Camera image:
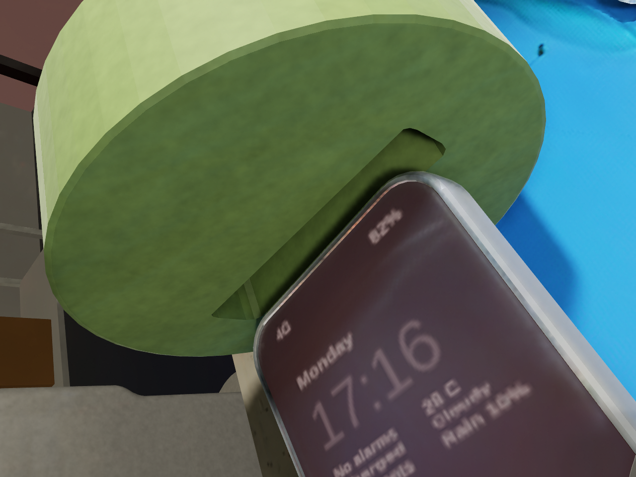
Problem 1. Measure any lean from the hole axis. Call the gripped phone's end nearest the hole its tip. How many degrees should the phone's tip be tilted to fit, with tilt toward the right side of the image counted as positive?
5°

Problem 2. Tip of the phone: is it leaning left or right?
Left.

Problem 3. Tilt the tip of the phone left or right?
Right

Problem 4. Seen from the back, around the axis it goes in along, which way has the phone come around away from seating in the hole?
Counterclockwise

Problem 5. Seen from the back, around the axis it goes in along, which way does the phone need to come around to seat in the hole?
Clockwise

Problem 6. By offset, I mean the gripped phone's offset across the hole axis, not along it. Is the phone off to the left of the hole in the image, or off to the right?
It's off to the right.

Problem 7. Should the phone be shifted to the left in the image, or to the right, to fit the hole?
It should be shifted to the left.

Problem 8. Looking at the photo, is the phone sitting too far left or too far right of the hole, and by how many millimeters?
Too far right, 1.7 mm

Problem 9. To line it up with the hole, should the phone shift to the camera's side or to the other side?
the camera's side
